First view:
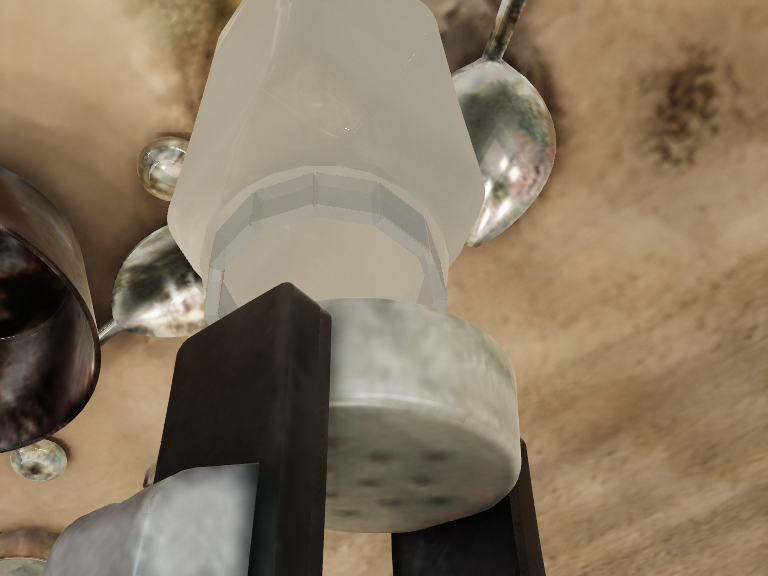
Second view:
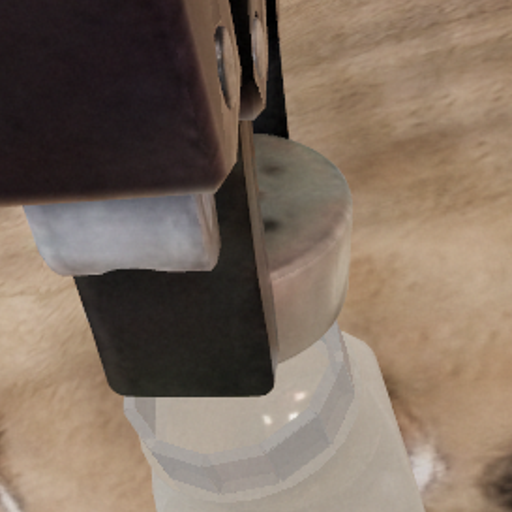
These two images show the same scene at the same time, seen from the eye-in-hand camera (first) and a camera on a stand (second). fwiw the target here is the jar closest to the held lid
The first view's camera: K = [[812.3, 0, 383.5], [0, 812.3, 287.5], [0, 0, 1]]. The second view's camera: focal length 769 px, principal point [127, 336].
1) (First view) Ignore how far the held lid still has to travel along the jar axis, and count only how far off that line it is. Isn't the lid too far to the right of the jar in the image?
Yes

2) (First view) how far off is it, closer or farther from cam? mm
farther, 6.8 mm

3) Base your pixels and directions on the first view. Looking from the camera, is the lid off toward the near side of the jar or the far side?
Far side

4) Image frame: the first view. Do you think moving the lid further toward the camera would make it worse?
No

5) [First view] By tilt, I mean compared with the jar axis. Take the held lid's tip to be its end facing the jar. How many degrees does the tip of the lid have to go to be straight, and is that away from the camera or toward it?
15°, away from the camera

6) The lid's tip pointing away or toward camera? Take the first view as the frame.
toward

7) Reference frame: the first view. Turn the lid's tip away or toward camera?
away

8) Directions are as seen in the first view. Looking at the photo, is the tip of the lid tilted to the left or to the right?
To the right.
